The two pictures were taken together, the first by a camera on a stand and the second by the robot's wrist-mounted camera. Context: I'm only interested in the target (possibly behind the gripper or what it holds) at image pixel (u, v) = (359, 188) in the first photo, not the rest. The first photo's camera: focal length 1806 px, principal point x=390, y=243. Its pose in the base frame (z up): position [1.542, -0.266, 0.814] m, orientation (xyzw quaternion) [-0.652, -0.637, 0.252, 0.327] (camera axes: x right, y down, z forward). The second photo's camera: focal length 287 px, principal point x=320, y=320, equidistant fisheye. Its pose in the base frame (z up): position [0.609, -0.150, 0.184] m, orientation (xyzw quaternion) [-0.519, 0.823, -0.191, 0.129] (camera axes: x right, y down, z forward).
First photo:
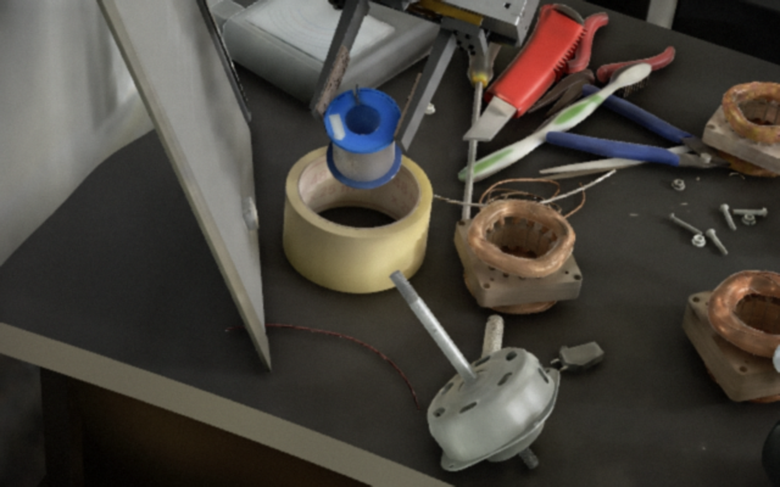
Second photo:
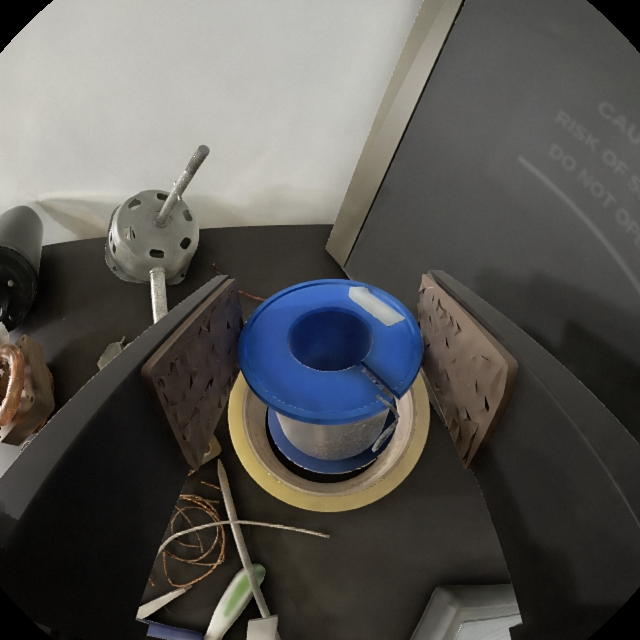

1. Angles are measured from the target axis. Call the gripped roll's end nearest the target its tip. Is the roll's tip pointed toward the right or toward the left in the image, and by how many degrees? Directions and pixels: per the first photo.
Toward the right, 4°

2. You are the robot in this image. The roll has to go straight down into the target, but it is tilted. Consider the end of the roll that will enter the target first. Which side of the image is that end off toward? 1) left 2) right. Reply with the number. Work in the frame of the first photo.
2

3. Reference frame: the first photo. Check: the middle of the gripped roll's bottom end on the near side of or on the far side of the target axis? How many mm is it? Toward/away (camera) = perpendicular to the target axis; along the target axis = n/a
Far side, 5.1 mm

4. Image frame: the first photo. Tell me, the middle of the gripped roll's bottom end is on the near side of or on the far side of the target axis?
Far side

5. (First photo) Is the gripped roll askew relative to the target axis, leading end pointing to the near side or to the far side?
Far side

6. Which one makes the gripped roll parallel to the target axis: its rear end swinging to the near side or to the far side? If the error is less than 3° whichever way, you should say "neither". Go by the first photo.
Far side
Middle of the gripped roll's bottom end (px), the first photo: x=363, y=157
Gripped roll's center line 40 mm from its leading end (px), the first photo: x=363, y=123
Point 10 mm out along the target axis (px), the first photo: x=360, y=176
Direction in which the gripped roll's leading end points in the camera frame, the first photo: [0.00, 0.50, 0.86]
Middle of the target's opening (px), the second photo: x=329, y=408
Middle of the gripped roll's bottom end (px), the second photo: x=332, y=412
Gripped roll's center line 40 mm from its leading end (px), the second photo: x=330, y=345
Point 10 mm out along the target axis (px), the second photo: x=330, y=405
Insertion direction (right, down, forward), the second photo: [0.01, 0.45, 0.89]
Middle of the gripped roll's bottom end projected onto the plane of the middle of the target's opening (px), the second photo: x=331, y=419
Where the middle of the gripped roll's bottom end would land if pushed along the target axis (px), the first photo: x=361, y=183
